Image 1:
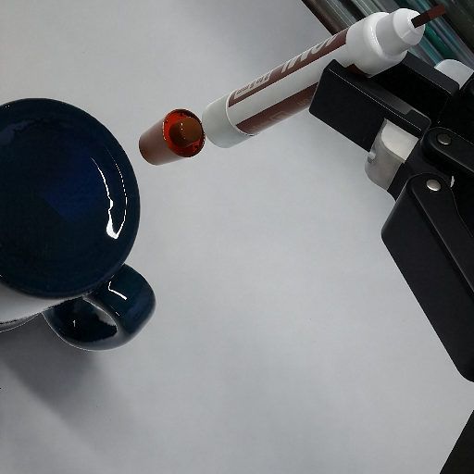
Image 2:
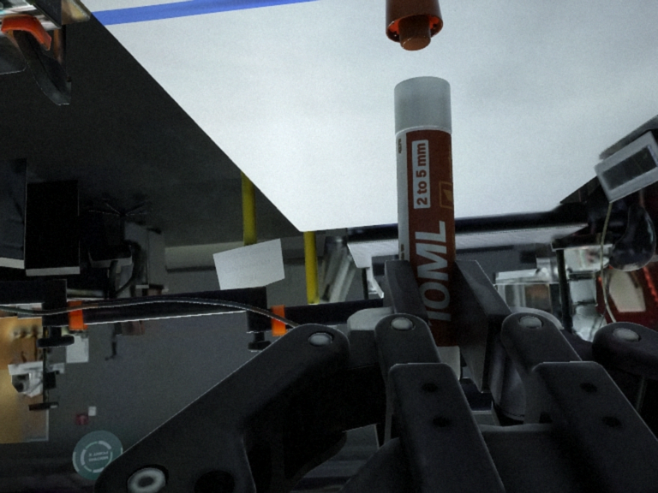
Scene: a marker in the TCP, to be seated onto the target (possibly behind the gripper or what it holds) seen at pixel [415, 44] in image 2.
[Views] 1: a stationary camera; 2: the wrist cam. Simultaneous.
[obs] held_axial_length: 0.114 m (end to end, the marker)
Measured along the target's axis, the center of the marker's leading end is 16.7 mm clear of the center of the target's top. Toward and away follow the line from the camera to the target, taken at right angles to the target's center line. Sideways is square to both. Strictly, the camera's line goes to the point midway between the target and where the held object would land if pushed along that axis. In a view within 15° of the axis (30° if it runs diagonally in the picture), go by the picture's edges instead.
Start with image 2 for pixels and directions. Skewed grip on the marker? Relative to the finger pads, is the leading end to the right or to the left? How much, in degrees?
0°
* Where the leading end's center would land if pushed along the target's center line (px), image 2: (416, 39)
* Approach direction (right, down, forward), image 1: [-0.54, 0.18, 0.82]
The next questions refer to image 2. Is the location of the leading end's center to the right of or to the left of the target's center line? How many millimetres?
Right, 0.6 mm
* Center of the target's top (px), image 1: (191, 129)
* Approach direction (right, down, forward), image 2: [-0.07, -0.99, 0.14]
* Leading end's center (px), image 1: (221, 125)
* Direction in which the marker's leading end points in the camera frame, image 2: [-0.01, -0.99, 0.13]
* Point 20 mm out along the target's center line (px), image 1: (219, 115)
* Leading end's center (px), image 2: (421, 87)
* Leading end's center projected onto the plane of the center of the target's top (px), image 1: (197, 136)
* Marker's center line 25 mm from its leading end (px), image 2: (424, 163)
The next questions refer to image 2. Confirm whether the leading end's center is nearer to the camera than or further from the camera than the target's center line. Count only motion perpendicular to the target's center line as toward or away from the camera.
Nearer
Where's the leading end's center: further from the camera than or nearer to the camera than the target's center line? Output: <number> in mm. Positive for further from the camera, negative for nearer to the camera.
-3.6
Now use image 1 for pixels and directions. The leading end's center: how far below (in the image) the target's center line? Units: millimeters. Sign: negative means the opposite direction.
3.5
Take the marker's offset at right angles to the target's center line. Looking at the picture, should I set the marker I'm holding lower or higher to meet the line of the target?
higher
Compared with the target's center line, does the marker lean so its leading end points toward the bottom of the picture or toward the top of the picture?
Down
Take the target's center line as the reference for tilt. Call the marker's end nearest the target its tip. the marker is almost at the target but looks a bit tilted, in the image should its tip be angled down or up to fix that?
its tip should be angled up.
